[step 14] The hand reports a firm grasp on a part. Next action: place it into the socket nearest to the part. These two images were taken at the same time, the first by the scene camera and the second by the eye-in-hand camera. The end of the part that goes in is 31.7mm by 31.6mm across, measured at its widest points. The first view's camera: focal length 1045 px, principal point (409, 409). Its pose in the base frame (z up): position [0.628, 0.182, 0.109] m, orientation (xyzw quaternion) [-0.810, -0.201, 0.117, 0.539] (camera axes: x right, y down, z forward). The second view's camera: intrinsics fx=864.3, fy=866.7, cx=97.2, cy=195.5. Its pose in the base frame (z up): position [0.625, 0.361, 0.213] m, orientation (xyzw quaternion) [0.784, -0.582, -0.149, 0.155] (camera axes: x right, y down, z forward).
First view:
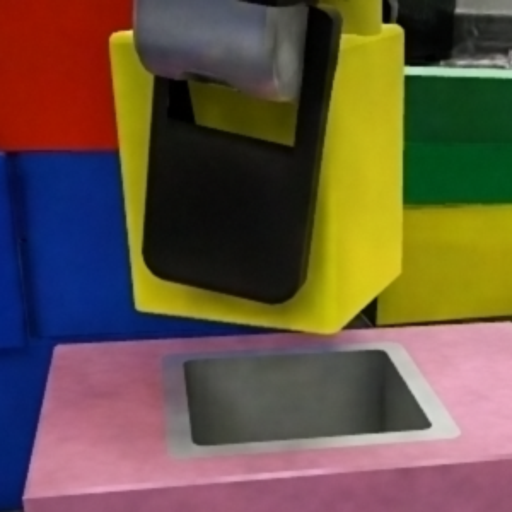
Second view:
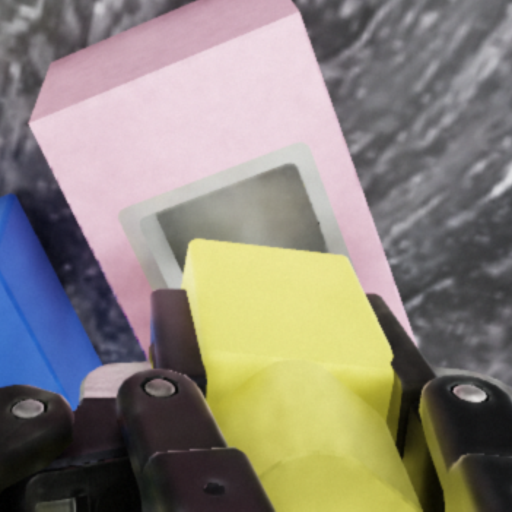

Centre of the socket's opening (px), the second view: (243, 259)
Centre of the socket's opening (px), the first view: (299, 392)
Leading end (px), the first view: (275, 289)
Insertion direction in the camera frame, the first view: [-0.03, 0.92, 0.39]
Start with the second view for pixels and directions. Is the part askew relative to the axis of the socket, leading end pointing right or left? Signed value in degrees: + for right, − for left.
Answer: -1
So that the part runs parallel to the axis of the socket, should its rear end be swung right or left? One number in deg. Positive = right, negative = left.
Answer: -1
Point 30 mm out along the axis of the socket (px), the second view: (259, 337)
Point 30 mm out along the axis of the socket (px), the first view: (297, 206)
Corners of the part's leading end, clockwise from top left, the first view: (130, 310), (228, 253), (404, 271), (334, 336)
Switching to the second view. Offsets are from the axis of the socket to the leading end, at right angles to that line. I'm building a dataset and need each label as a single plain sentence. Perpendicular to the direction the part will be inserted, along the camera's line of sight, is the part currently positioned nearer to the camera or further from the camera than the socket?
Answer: It is positioned further from the camera.
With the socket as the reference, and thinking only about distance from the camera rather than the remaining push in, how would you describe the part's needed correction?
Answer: Closer to the camera
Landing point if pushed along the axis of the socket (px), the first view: (278, 392)
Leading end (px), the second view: (254, 314)
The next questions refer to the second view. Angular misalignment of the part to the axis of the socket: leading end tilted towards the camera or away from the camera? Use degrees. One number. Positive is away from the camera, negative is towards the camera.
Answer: -1
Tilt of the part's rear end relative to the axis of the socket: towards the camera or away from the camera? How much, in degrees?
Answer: Away, 1 degree
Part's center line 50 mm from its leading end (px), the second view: (301, 499)
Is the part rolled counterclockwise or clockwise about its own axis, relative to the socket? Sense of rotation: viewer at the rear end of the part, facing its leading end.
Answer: Clockwise
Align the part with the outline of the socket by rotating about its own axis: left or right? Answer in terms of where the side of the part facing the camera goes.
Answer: Left
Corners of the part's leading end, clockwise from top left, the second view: (189, 237), (350, 255), (314, 386), (165, 370)
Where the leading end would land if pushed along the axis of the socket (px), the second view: (246, 272)
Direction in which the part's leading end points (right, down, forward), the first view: [-0.01, 0.91, 0.42]
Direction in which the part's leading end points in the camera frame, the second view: [0.02, -0.43, 0.90]
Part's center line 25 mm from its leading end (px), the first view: (268, 124)
